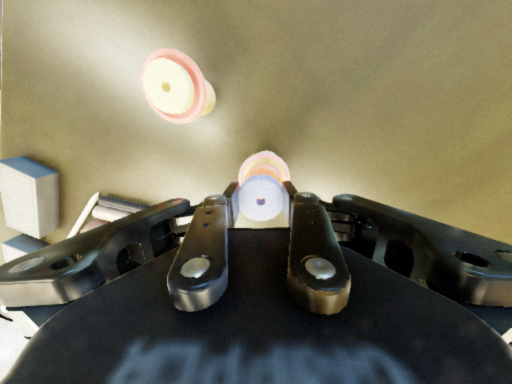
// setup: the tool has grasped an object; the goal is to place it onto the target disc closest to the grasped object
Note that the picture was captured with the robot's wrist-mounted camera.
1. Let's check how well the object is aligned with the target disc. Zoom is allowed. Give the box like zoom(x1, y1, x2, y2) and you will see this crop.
zoom(190, 140, 290, 240)
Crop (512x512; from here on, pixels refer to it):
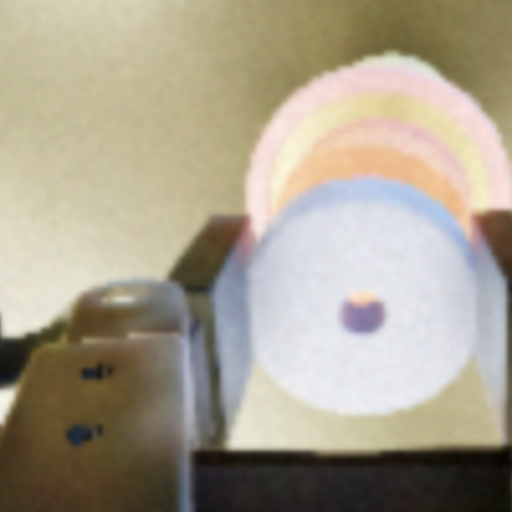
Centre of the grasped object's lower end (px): (362, 283)
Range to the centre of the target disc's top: 15.0 cm
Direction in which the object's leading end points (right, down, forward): [0.02, -0.40, 0.91]
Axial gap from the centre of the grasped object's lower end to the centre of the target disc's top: 15.6 mm
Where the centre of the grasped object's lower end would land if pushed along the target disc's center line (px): (368, 245)
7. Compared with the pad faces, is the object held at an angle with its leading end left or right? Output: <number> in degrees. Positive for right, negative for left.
0
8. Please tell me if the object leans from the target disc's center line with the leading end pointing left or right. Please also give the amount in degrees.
Left, 3 degrees
